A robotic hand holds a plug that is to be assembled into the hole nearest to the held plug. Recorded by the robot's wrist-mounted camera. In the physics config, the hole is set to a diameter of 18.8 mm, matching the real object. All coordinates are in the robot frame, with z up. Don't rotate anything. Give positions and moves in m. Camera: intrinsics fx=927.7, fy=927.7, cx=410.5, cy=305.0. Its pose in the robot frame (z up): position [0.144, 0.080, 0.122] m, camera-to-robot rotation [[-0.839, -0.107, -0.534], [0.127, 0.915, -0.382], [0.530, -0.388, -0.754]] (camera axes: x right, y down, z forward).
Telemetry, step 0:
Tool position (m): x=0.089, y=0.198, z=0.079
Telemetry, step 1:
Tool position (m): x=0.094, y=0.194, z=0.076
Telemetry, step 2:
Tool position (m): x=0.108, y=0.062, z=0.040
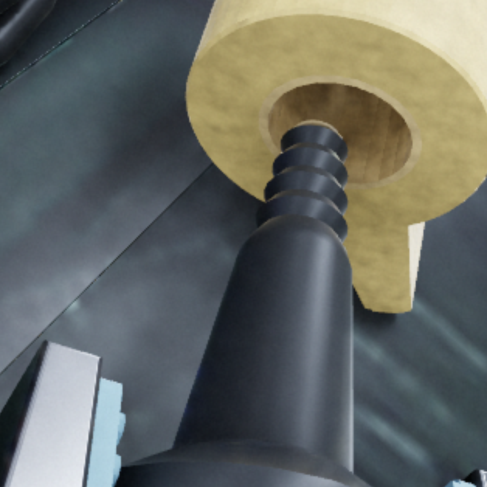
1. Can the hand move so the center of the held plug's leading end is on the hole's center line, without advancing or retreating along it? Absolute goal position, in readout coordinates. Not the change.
x=0.104, y=0.063, z=0.038
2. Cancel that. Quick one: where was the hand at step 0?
x=0.089, y=0.198, z=0.079
